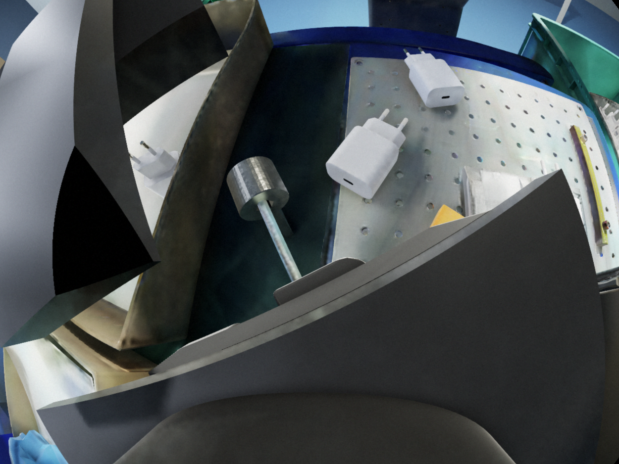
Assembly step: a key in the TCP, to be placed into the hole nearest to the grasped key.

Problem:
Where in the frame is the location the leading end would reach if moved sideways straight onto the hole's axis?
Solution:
(265, 207)
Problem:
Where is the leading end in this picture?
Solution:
(261, 202)
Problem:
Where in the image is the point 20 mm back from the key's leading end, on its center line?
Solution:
(275, 234)
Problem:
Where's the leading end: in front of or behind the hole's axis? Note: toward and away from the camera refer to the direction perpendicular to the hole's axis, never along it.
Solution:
In front
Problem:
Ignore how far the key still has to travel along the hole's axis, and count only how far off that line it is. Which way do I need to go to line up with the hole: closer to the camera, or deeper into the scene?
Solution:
Deeper into the scene.
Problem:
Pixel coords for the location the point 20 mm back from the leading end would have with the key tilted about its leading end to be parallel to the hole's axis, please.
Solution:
(275, 233)
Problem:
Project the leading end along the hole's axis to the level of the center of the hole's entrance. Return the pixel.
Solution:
(261, 200)
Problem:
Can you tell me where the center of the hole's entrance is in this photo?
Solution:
(264, 205)
